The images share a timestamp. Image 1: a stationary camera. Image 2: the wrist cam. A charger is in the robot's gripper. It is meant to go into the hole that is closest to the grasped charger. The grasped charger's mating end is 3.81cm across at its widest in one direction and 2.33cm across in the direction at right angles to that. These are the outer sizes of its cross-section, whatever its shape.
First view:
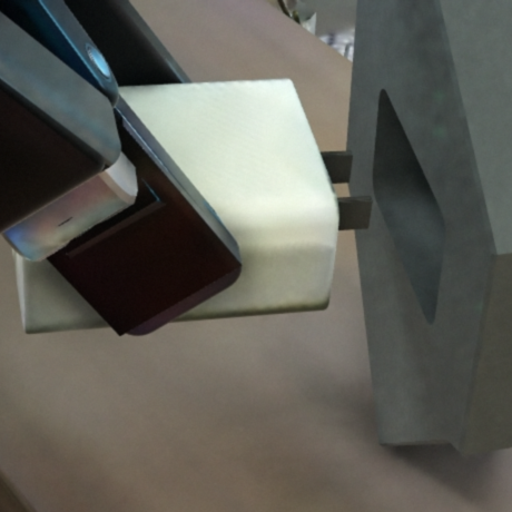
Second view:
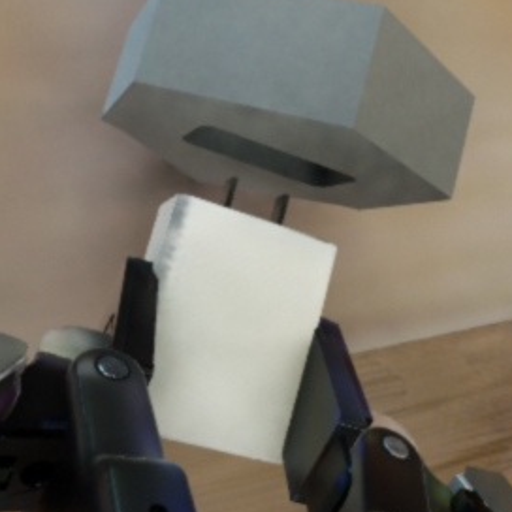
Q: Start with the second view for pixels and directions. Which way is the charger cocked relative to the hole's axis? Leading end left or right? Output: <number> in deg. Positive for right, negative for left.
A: 0
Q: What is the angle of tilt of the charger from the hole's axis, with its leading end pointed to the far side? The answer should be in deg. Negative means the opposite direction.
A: 3
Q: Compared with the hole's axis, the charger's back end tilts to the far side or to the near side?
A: Near side
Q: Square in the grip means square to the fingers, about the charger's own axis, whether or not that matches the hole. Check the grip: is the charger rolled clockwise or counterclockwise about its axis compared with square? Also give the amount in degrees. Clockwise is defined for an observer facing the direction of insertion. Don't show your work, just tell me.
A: 1 degree clockwise
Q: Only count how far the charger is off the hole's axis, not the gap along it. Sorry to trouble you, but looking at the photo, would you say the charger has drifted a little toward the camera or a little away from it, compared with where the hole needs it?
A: toward
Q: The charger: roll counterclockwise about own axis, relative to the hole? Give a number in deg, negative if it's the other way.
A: 2
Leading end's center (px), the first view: (360, 189)
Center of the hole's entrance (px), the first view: (406, 204)
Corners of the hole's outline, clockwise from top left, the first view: (380, 79), (447, 224), (432, 335), (370, 188)
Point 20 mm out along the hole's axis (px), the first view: (290, 218)
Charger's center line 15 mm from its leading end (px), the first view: (272, 194)
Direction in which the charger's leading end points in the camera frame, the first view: [0.96, -0.08, 0.25]
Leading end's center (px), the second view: (257, 187)
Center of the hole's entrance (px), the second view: (267, 159)
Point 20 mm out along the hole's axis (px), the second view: (244, 240)
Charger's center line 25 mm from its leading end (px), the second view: (229, 293)
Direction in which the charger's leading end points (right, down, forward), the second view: [0.25, -0.94, 0.23]
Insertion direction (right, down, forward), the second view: [0.26, -0.95, 0.18]
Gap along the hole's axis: 7.8 mm
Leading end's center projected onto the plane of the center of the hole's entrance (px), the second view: (266, 155)
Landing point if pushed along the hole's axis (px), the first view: (405, 183)
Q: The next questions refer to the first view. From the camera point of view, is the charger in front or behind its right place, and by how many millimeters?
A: In front, 1.1 mm
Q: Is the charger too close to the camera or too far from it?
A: Too close
